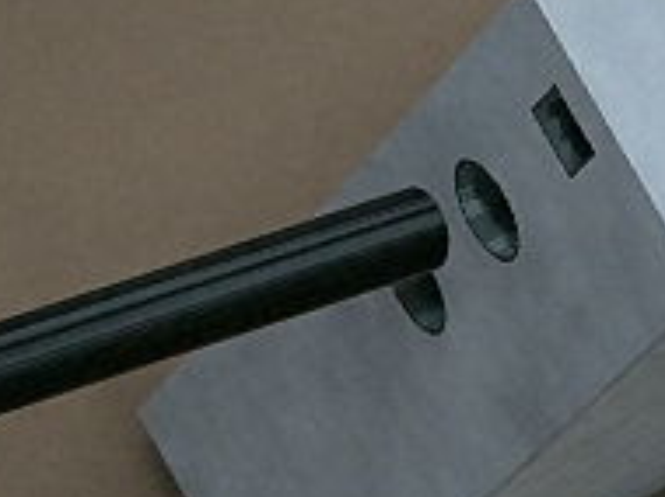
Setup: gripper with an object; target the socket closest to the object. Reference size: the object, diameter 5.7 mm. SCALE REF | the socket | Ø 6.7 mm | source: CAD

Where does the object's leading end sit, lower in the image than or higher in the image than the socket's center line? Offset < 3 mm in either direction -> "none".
none
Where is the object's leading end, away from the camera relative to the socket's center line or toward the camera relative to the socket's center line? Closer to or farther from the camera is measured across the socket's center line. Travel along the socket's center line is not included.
away
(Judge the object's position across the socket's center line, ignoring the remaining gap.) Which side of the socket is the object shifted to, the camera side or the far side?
The far side, 3.0 mm.
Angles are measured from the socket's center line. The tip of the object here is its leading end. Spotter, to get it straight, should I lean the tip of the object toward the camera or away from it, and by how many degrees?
Toward the camera, 12°
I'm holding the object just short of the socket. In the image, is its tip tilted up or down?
Down
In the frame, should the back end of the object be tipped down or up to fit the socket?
down
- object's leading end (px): [422, 228]
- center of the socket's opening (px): [486, 210]
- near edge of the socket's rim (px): [505, 201]
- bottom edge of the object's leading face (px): [437, 269]
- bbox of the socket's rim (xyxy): [457, 163, 516, 257]
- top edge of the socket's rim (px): [463, 164]
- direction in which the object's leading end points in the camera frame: [0.80, -0.24, 0.55]
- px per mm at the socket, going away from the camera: 6.1
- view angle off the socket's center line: 66°
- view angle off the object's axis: 55°
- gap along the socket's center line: 3.5 mm
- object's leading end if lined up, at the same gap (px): [444, 231]
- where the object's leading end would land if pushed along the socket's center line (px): [464, 207]
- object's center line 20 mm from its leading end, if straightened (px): [171, 354]
